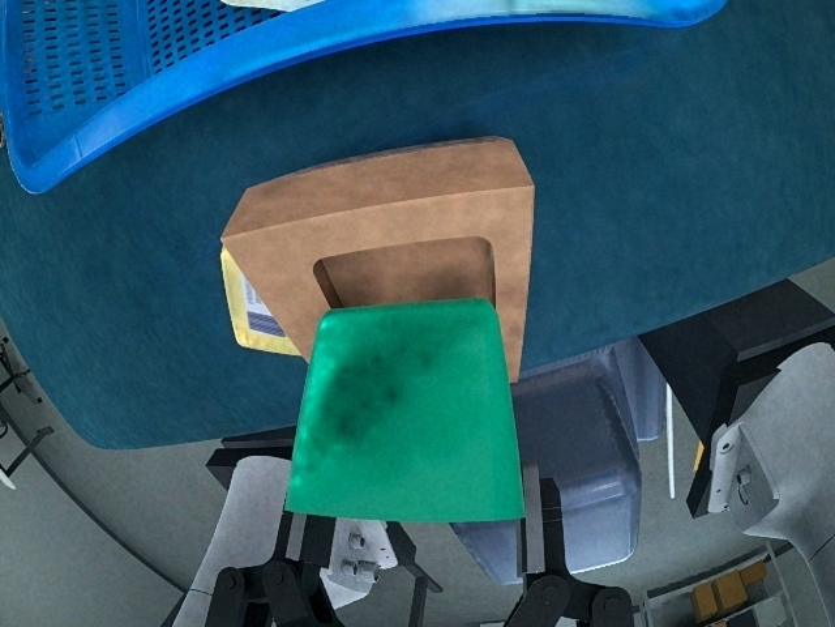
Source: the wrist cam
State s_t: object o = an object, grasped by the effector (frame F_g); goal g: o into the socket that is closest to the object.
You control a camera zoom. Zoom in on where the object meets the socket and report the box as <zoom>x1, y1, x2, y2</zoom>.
<zoom>220, 147, 700, 627</zoom>
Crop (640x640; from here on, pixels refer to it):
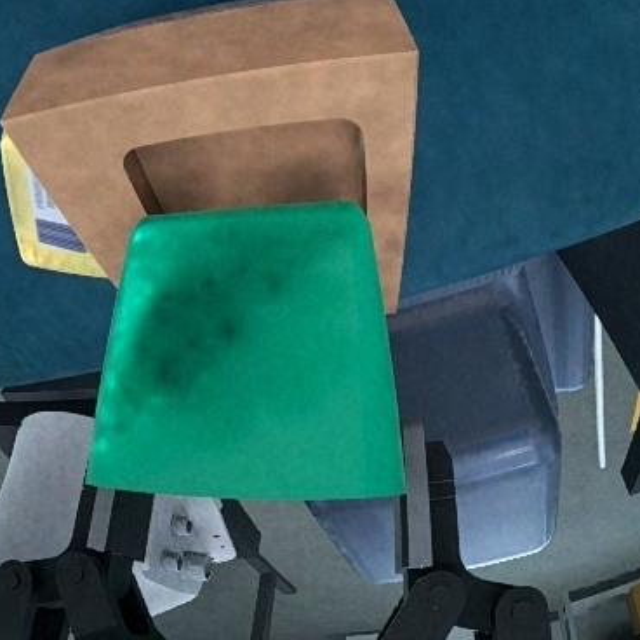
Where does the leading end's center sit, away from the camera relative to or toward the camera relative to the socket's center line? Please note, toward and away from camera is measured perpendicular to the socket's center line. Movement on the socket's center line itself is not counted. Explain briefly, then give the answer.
Leading end at [266, 264], socket at [261, 228]
Gap along the axis ≈ 6.7 mm
Pushed straight in, it lands at [266, 245]
Its miss has a component of 16.9 px away from the camera
Scale that way ≈ 2.0 px/mm
Offset = 16.9 / 2.0 = 8.4 mm
Answer: Away
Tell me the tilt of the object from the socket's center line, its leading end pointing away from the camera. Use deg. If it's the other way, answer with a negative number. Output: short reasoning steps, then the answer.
If it were straight, the object would be seen about 57° from end-on
It's seen about 66° from end-on
Its rear end leans 66 - 57 = 9° away from the camera, so its leading end points toward the camera
Answer: -9
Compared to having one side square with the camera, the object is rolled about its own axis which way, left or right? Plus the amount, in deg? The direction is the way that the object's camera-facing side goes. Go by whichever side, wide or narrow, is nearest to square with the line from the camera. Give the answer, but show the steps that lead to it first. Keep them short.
Across its leading end, its midline runs from [176, 268] to [361, 258]
Square to the camera, that would run from [173, 262] to [360, 264]
So it's rolled about 10° left
Answer: Left, 10°
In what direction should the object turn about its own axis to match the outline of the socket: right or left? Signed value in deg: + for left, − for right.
0
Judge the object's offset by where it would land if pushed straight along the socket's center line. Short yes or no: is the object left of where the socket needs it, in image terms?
No
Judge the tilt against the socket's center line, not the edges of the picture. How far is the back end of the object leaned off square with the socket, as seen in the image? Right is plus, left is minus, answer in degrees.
-2°
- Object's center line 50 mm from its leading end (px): [264, 436]
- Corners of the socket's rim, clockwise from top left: [112, 149], [365, 113], [366, 284], [195, 301]
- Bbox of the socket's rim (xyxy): [112, 113, 366, 301]
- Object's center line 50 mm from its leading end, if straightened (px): [270, 431]
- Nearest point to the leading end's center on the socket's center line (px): [261, 247]
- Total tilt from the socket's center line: 9°
